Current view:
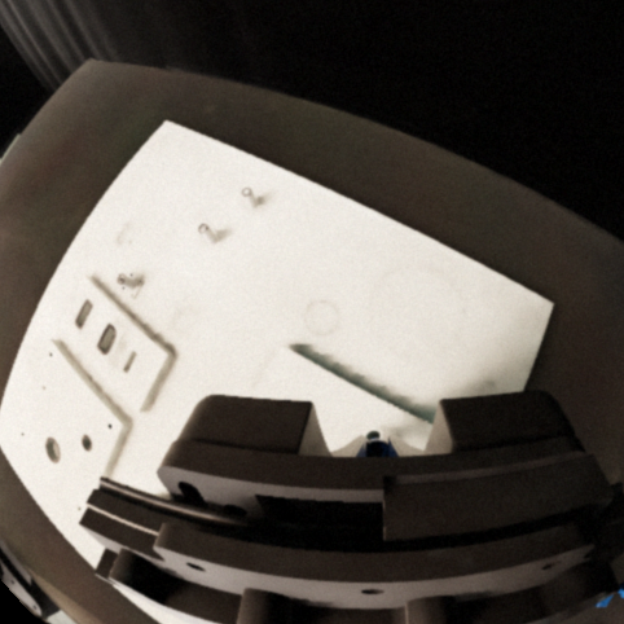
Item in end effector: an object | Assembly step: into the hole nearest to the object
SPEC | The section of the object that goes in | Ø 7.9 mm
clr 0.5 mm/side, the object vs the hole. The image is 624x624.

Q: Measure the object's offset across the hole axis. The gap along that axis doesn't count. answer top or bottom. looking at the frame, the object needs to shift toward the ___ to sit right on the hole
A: top
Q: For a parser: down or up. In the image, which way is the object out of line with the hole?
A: down
